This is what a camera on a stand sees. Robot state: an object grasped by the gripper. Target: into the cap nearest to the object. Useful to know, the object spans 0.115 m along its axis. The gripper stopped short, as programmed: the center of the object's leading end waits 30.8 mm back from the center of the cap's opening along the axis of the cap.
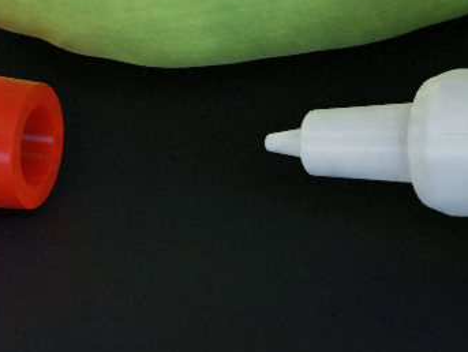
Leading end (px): [267, 142]
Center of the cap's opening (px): [38, 146]
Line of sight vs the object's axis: 65°
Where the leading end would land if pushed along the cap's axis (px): [41, 120]
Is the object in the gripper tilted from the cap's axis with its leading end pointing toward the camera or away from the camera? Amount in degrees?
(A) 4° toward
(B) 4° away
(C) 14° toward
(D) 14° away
B
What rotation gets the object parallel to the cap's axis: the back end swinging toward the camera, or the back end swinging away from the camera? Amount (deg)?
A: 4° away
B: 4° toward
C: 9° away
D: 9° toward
A
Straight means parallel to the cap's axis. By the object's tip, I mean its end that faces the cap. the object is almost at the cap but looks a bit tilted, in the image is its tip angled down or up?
its tip is angled down.
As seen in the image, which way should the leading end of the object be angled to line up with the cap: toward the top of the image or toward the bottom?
top
